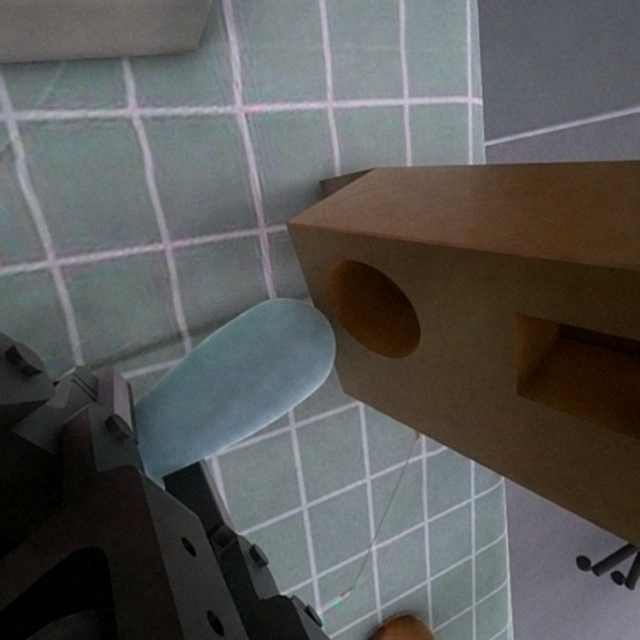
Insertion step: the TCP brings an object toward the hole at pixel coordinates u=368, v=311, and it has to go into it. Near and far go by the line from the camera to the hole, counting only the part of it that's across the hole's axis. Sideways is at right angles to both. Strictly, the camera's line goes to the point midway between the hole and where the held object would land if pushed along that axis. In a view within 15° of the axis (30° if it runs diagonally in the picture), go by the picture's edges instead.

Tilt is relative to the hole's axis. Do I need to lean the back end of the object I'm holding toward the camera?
Yes.

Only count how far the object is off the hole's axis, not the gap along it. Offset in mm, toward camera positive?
-20 mm

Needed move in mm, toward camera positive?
20 mm

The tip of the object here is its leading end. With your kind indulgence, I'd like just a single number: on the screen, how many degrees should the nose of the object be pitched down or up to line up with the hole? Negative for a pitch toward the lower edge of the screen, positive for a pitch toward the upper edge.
+4°

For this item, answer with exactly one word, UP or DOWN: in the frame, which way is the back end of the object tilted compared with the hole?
UP
